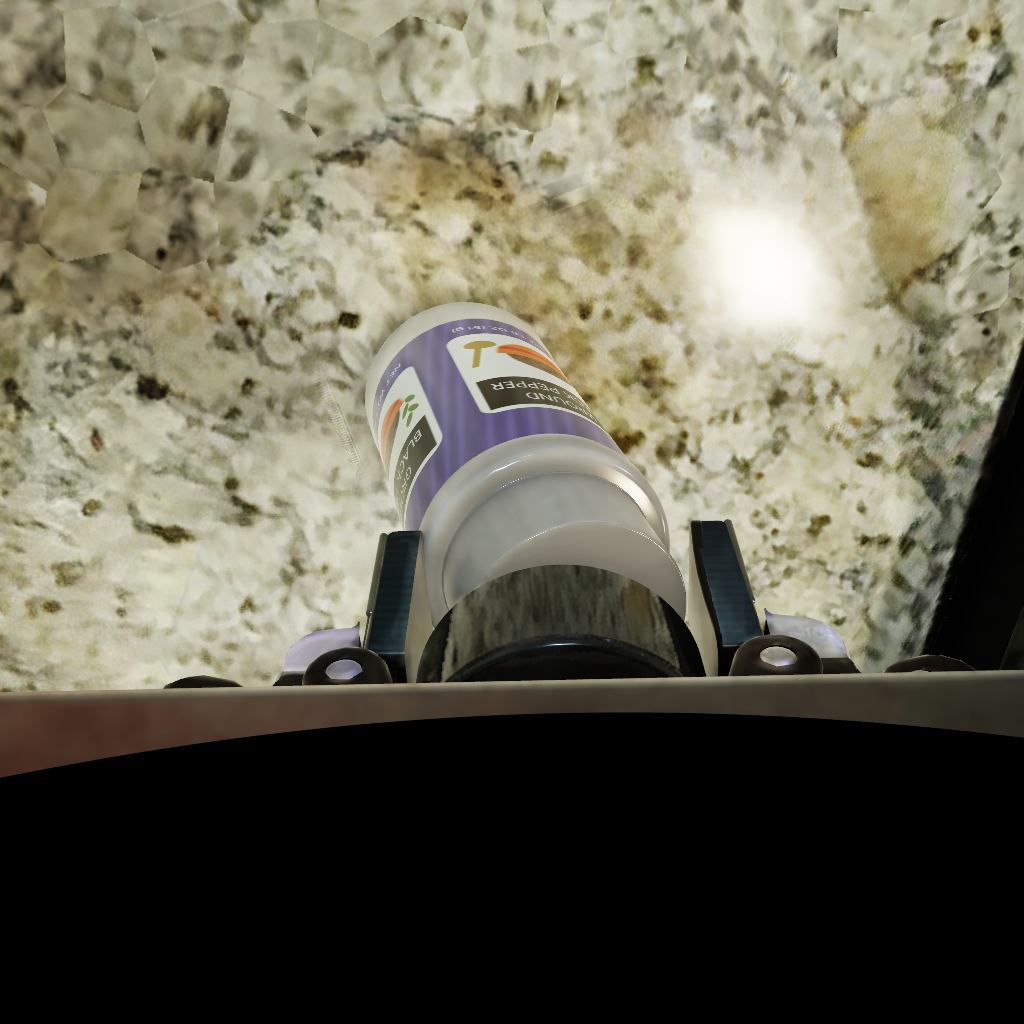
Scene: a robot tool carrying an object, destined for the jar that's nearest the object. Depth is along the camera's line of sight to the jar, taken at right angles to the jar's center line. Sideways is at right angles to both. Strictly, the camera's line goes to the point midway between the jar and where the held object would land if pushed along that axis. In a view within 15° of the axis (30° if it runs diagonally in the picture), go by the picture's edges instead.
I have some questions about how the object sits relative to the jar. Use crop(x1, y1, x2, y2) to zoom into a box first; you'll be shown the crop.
crop(240, 290, 810, 860)
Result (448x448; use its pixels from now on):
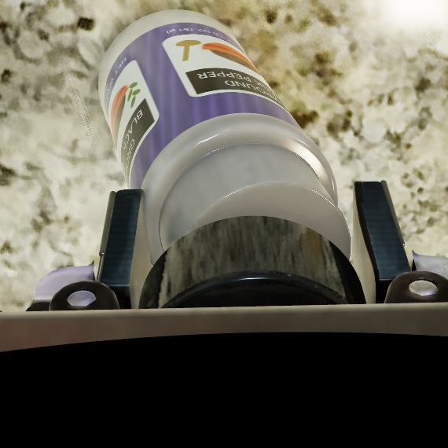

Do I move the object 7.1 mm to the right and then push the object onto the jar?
Not yet. Tilt the object's rear end 11° to the right and 8° further from the camera, pivoting on its leading end. Then make that move, and push it straight on.

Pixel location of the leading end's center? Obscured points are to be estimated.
(251, 316)

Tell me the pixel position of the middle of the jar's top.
(264, 263)

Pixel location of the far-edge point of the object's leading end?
(289, 401)

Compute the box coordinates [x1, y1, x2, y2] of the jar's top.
[174, 182, 351, 337]

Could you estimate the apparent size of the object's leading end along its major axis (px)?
227 px

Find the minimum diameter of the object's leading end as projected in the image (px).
191 px

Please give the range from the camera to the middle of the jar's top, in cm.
19.0 cm

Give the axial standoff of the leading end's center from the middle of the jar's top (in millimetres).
14.3 mm

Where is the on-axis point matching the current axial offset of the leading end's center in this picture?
(284, 302)
